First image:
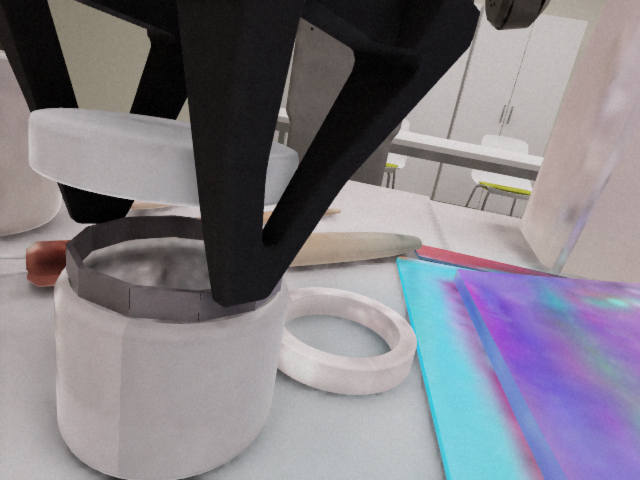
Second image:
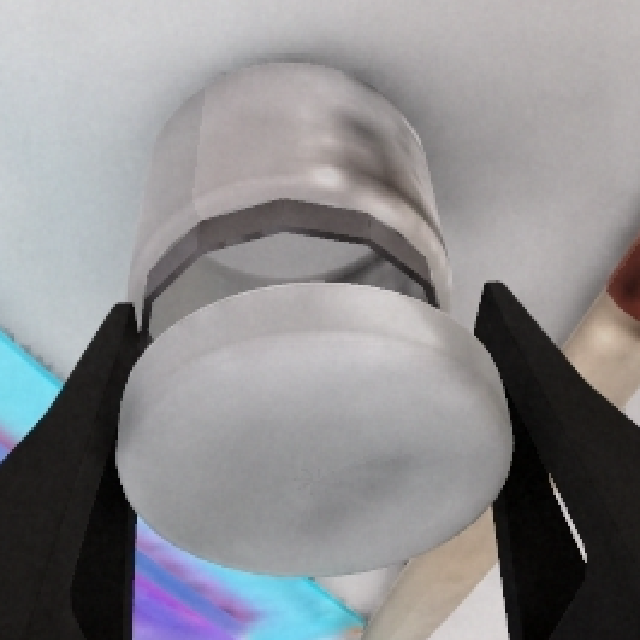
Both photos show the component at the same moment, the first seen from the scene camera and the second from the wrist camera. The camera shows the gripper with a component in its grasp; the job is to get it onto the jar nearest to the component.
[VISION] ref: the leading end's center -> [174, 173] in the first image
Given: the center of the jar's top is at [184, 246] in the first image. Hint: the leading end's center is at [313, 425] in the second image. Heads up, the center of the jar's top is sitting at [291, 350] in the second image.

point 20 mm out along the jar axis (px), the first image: [190, 172]
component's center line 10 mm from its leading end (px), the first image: [178, 133]
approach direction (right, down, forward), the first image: [-0.17, 0.93, 0.31]
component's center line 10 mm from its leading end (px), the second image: [316, 476]
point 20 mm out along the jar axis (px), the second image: [295, 440]
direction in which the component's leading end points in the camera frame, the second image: [-0.11, -0.71, 0.69]
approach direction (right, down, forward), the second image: [-0.11, -0.70, 0.71]
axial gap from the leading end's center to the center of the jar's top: 19 mm
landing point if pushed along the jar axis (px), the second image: [308, 340]
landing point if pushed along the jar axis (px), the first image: [170, 243]
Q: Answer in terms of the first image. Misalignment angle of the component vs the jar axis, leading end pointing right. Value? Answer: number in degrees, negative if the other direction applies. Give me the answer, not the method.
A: -1
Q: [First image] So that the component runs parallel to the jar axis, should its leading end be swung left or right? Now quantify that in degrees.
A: right, 1°
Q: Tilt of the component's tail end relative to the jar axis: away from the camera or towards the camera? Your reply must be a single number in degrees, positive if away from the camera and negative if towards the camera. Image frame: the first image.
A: 1
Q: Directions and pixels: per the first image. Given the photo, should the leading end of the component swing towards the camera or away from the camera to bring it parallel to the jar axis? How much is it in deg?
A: away, 1°
